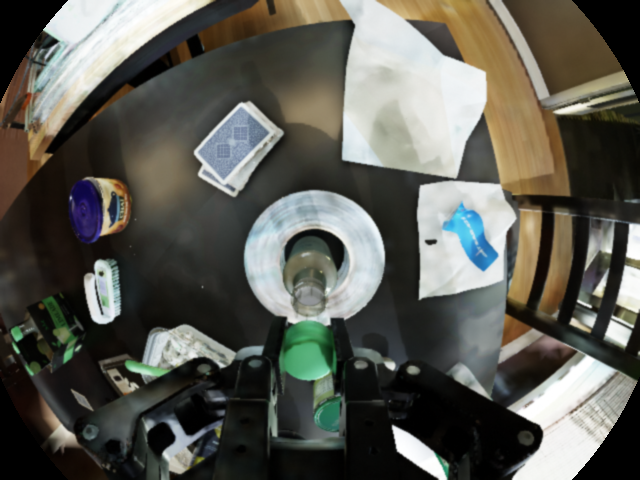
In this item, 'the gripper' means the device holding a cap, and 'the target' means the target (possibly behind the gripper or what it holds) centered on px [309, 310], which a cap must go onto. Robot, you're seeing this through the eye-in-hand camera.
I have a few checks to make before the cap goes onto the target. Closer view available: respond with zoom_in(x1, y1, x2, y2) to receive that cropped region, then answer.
zoom_in(240, 280, 350, 390)
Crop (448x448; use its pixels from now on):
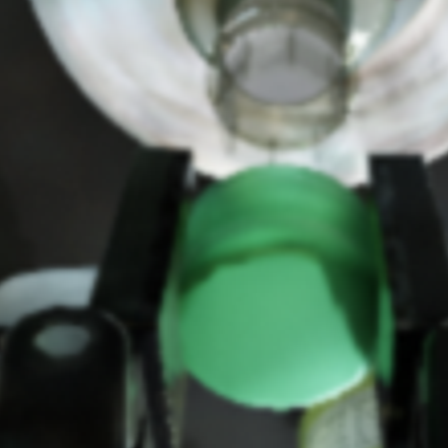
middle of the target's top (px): (281, 124)
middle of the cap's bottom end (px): (279, 245)
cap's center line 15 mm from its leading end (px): (278, 315)
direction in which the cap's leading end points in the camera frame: [-0.04, -0.17, 0.98]
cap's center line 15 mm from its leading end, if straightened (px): (277, 314)
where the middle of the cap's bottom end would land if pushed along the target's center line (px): (281, 158)
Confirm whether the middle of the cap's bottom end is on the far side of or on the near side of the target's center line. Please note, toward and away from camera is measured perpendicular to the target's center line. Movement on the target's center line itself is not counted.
far side
